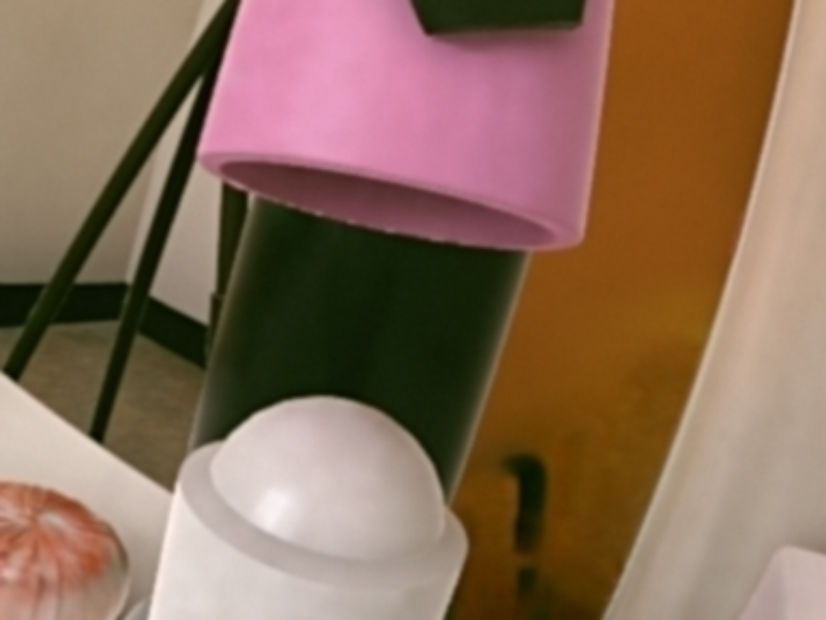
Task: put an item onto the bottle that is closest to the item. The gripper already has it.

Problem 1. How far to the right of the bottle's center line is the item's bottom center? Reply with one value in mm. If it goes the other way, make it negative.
-2.2
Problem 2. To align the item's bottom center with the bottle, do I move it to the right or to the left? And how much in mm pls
2.2 mm right
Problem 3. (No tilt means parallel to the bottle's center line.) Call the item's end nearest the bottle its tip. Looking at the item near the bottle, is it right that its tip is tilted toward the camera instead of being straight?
Yes
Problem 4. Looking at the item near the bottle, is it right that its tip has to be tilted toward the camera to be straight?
No
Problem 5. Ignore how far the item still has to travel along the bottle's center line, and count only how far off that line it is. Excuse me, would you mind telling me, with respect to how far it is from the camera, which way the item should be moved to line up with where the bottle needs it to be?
Farther from the camera
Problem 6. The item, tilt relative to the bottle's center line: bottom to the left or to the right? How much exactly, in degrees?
4 degrees right
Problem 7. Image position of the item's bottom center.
(386, 210)
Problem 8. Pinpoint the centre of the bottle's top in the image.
(353, 410)
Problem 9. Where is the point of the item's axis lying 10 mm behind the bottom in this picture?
(408, 109)
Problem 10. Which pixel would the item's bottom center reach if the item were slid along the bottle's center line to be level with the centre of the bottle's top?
(329, 408)
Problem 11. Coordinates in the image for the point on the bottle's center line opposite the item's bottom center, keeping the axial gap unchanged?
(410, 215)
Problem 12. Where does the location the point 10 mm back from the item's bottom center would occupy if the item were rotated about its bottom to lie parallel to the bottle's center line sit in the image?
(416, 108)
